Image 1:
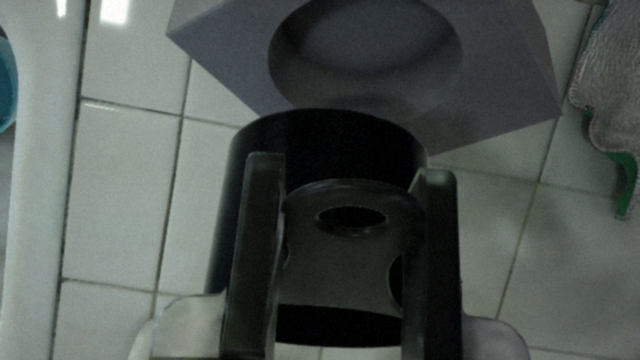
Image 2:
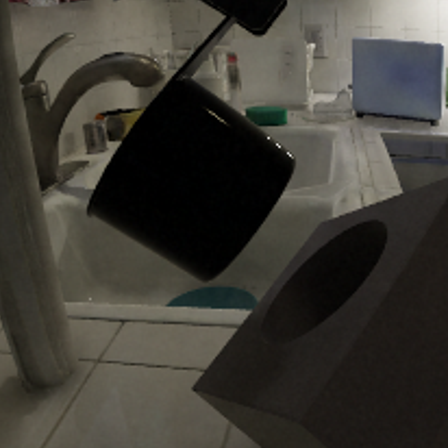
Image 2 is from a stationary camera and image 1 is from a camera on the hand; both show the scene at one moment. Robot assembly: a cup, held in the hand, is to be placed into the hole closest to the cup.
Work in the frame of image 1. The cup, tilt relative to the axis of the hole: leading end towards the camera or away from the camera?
towards
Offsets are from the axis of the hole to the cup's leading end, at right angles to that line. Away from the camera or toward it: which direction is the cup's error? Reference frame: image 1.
Away from the camera.
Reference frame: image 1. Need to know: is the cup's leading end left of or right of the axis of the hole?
left
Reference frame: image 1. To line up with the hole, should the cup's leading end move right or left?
right
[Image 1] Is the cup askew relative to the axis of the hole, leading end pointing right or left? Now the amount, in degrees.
right, 0.4°
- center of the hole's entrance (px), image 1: [364, 68]
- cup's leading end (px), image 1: [328, 155]
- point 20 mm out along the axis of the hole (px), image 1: [362, 108]
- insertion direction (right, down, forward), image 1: [0.06, -0.84, 0.54]
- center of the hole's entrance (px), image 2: [321, 279]
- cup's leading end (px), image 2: [251, 221]
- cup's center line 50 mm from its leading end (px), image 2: [157, 156]
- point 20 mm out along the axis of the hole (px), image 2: [290, 248]
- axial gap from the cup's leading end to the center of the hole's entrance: 38 mm
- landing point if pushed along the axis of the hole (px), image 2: [309, 279]
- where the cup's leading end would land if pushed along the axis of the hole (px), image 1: [333, 76]
